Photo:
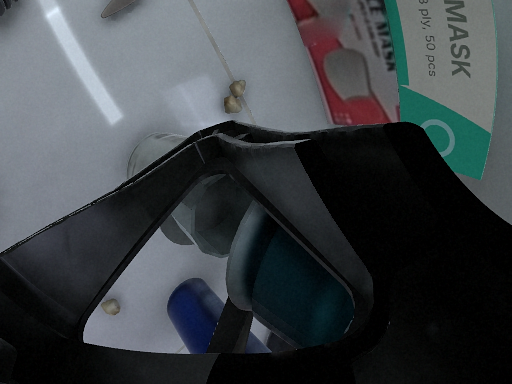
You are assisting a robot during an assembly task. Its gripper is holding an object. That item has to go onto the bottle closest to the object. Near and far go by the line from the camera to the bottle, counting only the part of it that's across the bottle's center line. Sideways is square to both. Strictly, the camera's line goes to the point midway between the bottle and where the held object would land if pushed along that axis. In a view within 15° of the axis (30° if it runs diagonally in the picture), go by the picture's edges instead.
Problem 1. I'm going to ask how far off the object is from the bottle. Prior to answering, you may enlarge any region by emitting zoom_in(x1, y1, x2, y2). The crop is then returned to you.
zoom_in(110, 90, 400, 380)
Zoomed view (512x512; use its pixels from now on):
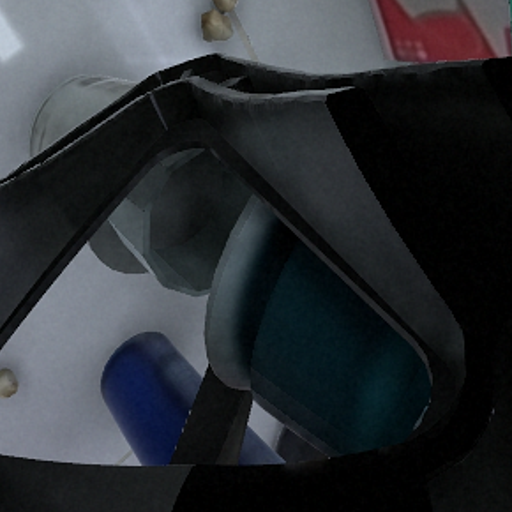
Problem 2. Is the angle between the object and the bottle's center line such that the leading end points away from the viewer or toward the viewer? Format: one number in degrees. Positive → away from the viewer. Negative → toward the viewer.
0
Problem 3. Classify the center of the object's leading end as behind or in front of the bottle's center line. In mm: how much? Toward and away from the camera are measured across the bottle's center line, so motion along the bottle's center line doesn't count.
In front, 2 mm
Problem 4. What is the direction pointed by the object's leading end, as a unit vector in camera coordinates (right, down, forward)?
[-0.62, -0.26, 0.74]
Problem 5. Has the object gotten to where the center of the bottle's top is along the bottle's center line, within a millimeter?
No
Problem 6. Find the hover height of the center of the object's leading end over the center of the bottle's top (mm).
25 mm
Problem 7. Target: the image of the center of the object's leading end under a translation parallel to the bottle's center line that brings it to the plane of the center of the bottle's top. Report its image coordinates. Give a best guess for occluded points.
(221, 205)
